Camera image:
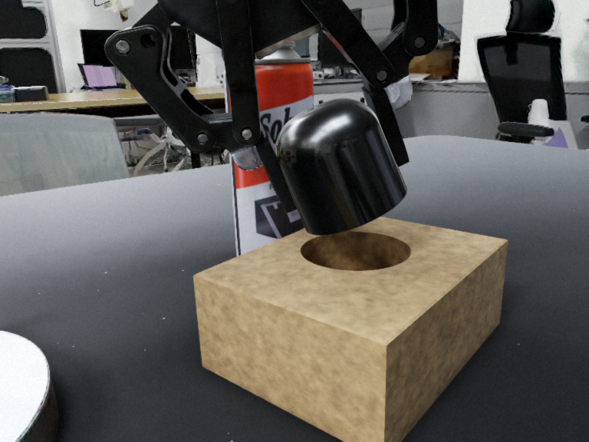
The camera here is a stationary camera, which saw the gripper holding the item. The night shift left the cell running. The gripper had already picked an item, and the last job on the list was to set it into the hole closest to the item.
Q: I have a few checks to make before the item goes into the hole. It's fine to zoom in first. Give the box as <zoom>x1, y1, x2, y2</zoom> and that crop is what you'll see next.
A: <zoom>170, 20, 470, 320</zoom>
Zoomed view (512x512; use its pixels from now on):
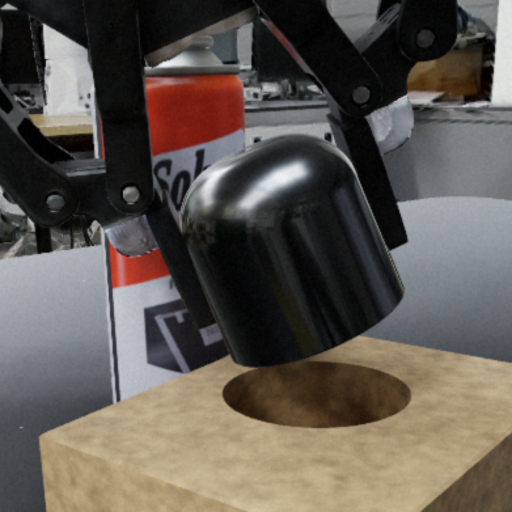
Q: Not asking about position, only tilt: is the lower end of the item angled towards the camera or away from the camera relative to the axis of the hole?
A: away
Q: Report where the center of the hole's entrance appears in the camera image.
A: (315, 391)
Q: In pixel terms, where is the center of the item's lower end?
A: (315, 321)
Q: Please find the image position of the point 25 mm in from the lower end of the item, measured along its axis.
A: (282, 242)
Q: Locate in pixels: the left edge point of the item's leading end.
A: (231, 352)
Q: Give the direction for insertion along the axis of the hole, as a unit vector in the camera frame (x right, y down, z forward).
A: [0.03, 0.95, 0.30]
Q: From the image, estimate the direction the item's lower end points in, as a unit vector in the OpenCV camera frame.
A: [0.41, 0.87, 0.29]
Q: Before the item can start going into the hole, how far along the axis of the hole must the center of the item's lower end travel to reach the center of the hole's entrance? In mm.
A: 21.7 mm
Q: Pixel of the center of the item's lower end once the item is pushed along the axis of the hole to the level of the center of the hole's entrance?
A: (315, 391)
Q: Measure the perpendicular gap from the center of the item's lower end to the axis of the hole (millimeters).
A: 0.5
